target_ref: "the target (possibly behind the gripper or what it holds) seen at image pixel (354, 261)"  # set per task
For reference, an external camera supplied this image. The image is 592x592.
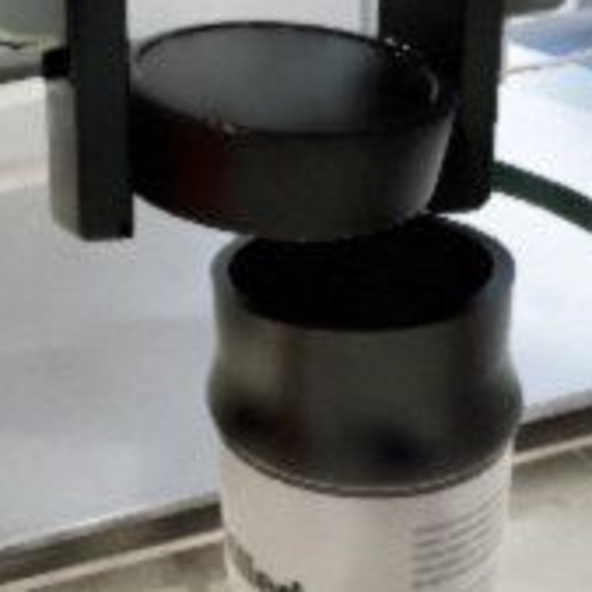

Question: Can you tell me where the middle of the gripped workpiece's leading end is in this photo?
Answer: x=265, y=162
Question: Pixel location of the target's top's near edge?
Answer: x=362, y=331
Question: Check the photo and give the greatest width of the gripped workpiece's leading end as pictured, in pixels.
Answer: 325 px
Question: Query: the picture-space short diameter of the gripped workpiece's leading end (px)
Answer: 136 px
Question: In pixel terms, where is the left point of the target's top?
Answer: x=209, y=265
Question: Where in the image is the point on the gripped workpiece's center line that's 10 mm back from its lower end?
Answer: x=276, y=96
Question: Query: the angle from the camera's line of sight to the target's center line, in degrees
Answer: 65 degrees
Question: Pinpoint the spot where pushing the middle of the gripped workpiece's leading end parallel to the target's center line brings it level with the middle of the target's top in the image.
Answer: x=269, y=249
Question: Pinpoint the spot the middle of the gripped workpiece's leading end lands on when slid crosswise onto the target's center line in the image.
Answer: x=354, y=169
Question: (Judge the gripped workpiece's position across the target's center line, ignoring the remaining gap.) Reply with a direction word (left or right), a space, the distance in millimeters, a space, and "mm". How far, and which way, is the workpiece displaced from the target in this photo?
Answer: left 12 mm
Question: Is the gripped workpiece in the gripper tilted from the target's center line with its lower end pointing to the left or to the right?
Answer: Left
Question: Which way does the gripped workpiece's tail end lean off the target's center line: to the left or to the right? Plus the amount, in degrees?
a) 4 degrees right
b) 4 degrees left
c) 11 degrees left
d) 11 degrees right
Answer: d
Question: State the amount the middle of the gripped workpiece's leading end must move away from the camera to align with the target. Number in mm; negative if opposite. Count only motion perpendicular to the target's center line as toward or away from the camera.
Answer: -5
